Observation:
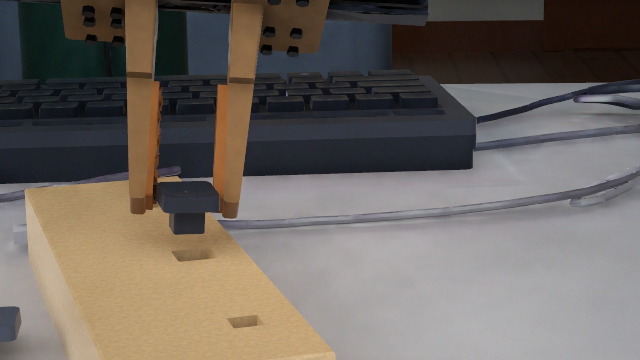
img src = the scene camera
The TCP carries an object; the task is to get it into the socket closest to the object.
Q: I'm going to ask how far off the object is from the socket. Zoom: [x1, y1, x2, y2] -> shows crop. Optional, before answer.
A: [130, 180, 240, 290]
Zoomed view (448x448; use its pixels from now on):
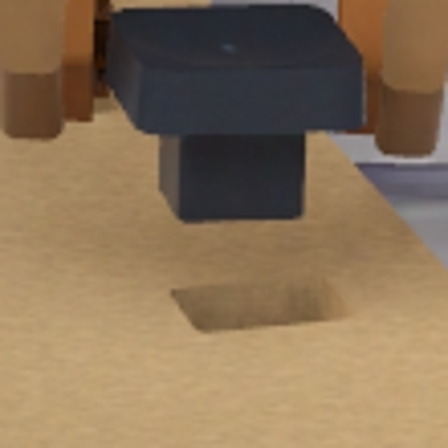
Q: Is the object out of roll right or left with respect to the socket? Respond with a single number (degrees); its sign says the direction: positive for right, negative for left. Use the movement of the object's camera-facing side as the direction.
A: -1
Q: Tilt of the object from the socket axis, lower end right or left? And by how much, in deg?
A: Left, 4°
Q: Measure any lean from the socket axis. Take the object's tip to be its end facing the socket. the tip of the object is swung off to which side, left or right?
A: left
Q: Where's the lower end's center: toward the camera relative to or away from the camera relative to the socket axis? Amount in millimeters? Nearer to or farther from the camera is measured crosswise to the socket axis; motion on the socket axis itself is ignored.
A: Toward, 1.7 mm
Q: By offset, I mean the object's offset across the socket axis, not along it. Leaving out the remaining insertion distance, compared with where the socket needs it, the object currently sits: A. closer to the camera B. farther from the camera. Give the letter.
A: A
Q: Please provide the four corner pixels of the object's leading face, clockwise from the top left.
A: [156, 184], [280, 180], [306, 218], [179, 223]
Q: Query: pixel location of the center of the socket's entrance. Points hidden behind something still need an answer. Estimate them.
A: [261, 303]
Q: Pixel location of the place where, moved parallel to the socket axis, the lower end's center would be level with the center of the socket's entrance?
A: [234, 312]
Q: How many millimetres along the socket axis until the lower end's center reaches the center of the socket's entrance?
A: 7.8 mm
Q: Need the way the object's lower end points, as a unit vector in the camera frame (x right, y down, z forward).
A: [-0.05, 0.96, 0.27]
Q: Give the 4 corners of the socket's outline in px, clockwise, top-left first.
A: [166, 289], [321, 274], [357, 318], [198, 334]
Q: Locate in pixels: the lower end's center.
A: [230, 201]
